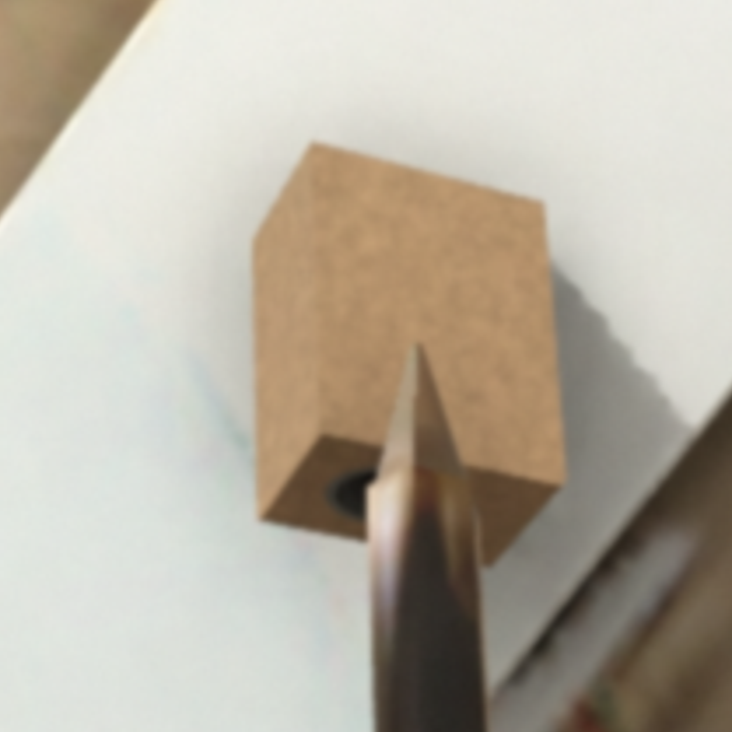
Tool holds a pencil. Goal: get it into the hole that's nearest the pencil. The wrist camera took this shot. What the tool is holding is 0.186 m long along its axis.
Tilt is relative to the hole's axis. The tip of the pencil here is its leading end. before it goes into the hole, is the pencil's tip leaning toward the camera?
no

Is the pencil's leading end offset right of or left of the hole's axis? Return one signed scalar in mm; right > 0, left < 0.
+3.2

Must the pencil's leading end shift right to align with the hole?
no

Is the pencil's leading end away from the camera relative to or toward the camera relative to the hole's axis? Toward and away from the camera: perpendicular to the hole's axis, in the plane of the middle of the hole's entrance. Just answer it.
toward

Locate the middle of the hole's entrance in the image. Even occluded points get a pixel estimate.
(380,495)

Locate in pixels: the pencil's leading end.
(417,345)

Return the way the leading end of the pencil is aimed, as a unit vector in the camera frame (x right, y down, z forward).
[-0.03, -0.81, 0.59]

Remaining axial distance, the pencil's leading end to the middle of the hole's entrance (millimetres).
0.3 mm

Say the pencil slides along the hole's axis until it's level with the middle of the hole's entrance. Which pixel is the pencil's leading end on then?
(417,342)
